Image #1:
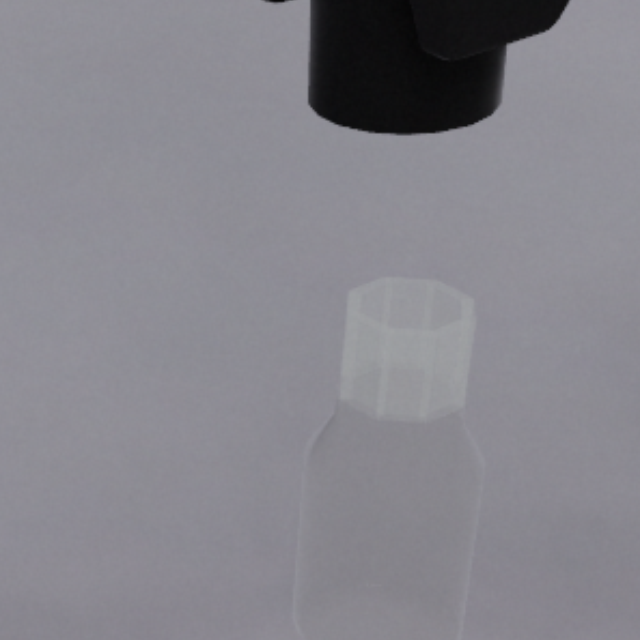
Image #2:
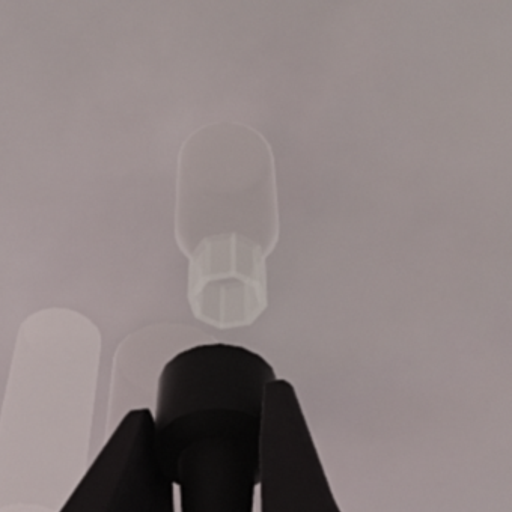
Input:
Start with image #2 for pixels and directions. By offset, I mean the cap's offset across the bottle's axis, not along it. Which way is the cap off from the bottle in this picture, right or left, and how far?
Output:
Left, 1.6 mm

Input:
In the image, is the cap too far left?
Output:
Yes

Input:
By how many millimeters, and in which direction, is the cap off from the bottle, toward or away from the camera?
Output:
4.8 mm toward the camera

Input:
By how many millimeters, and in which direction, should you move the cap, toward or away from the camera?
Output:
4.8 mm away from the camera

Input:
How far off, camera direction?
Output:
4.8 mm too close to the camera.

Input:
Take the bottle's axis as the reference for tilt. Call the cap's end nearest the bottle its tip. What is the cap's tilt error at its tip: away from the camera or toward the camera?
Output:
The tip is off by 3° away from the camera.

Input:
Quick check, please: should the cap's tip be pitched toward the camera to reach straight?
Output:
Yes
